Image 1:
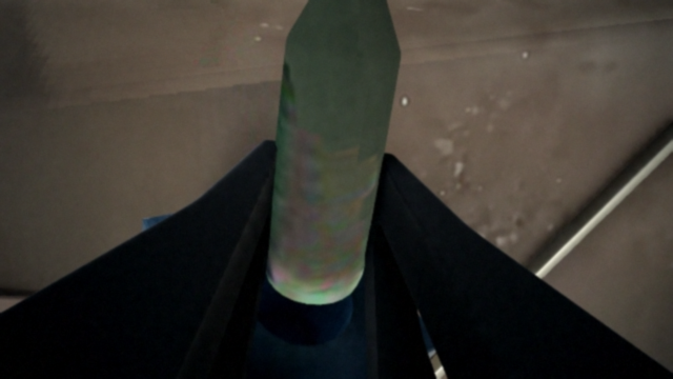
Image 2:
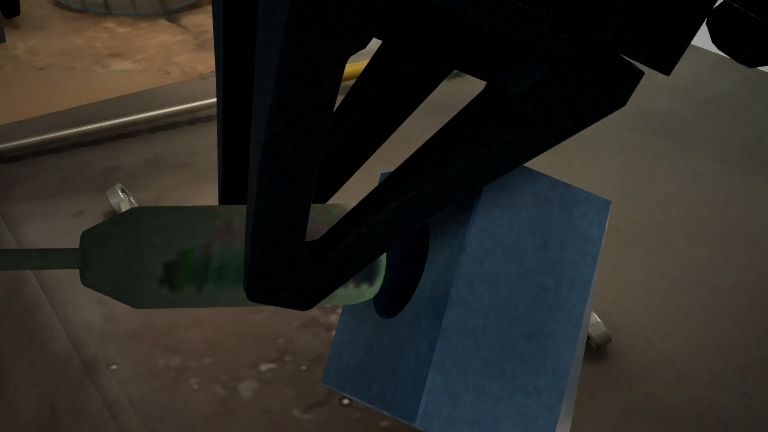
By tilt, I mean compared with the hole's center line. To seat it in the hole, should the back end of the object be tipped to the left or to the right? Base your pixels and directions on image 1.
right
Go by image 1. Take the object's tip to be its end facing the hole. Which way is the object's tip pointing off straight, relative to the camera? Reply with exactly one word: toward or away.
toward
